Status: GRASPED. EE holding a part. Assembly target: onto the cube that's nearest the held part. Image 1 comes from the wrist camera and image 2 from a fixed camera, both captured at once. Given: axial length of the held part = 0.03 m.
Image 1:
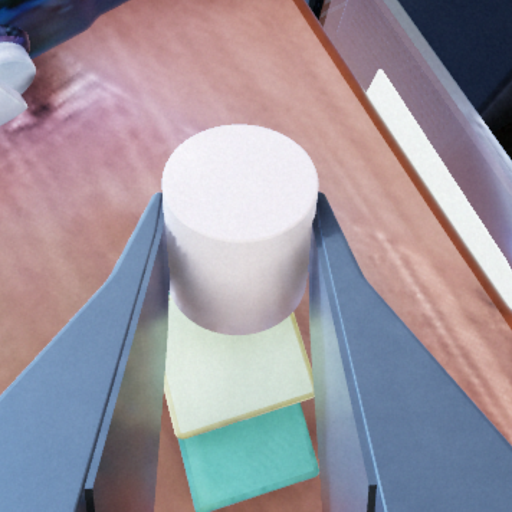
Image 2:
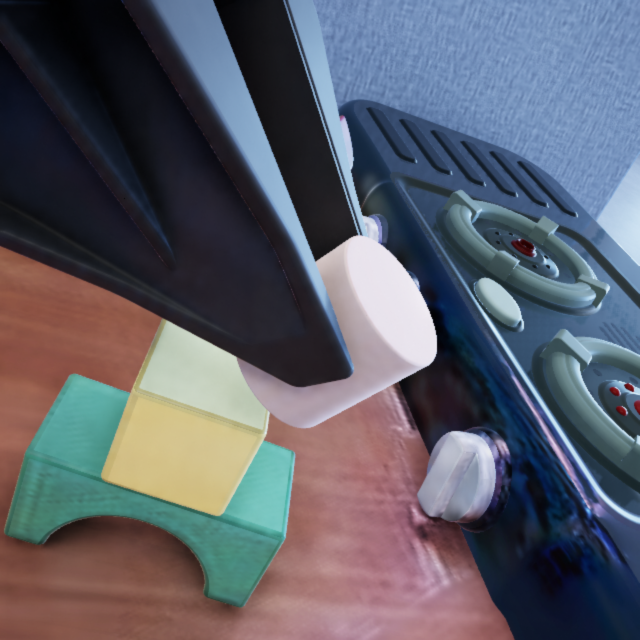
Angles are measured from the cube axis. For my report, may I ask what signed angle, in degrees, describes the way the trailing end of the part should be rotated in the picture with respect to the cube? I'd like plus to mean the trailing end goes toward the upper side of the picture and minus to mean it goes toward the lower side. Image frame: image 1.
-26.6°
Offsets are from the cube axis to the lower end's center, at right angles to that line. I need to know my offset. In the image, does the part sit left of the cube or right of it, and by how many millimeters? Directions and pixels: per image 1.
Right of it, 1.0 mm
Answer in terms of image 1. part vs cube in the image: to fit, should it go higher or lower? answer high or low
low
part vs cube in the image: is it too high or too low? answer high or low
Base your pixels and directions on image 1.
high
